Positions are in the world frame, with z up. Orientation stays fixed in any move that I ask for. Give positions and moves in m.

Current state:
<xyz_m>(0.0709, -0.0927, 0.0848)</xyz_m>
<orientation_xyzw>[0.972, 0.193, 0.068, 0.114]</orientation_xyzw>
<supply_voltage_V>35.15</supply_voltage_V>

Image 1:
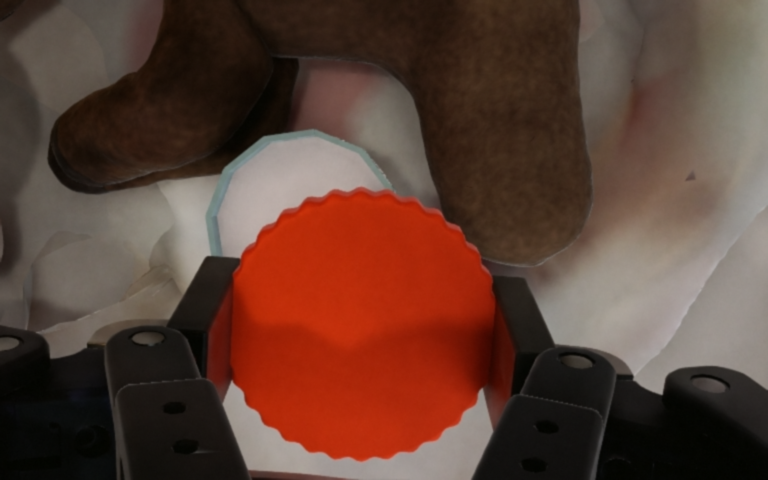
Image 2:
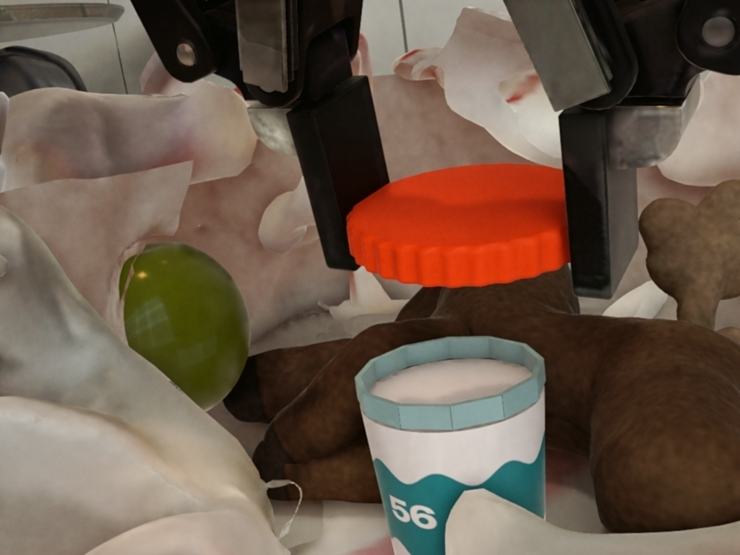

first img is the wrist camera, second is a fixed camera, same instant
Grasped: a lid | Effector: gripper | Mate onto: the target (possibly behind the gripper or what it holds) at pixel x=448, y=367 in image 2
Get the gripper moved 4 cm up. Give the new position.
(0.0709, -0.0927, 0.1248)
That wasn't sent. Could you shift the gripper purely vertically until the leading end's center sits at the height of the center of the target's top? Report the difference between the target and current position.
(0.0000, 0.0000, -0.0366)
